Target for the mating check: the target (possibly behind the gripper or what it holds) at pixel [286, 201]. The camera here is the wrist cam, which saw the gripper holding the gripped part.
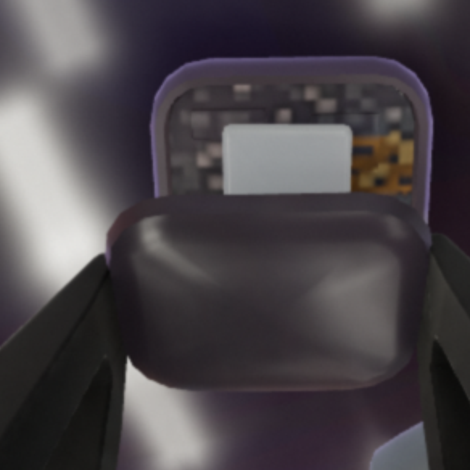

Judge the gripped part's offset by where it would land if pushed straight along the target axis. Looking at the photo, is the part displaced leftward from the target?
Yes
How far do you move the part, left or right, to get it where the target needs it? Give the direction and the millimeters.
2.1 mm right
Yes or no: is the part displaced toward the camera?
No
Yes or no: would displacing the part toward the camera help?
Yes
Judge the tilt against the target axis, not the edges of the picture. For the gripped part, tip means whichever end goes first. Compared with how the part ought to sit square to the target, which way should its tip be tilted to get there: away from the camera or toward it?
Away from the camera
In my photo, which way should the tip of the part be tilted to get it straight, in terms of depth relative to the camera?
Away from the camera
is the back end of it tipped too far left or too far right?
right
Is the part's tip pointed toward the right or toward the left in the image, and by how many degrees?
Toward the left, 2°
